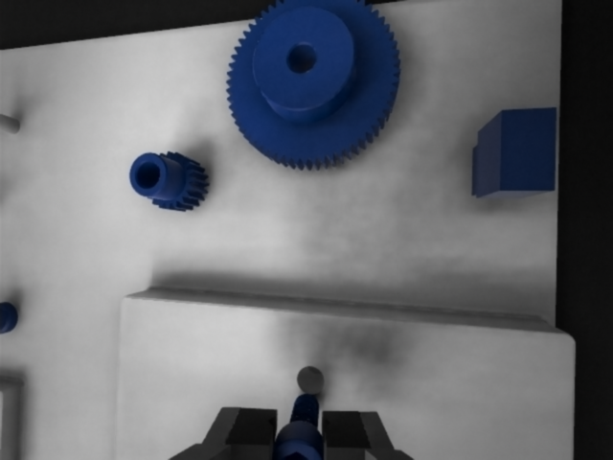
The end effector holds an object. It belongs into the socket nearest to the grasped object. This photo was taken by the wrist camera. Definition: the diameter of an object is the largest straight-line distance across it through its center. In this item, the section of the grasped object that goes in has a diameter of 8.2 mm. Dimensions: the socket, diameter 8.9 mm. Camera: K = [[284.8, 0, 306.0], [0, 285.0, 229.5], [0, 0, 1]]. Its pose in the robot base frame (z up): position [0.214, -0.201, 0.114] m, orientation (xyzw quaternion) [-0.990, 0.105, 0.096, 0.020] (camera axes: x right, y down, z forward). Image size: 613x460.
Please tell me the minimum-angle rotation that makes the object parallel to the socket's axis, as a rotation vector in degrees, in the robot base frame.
[3, -7, 0]
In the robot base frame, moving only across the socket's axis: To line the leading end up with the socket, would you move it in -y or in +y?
+y
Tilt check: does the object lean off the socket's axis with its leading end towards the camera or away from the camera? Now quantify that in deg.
6.1 deg away
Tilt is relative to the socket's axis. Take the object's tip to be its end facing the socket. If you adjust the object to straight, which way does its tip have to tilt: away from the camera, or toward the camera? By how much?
Toward the camera, 6.1 degrees
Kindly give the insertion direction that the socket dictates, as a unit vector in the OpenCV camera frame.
[0.19, 0.02, 0.98]
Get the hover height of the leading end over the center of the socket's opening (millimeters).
1.4
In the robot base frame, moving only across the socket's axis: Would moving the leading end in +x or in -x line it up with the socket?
+x
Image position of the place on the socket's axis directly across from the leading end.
[309, 382]
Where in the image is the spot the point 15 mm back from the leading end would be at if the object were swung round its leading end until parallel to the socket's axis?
[296, 438]
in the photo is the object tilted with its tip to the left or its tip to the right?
left
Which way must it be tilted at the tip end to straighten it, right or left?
right
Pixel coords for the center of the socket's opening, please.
[310, 380]
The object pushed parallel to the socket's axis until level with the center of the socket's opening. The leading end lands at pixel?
[307, 403]
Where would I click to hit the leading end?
[306, 406]
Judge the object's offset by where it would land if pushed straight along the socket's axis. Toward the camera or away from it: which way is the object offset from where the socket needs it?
Away
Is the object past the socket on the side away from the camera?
Yes
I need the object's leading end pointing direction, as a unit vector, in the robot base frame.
[-0.12, -0.05, -0.99]
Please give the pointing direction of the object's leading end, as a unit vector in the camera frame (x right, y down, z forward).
[0.08, 0.09, 0.99]
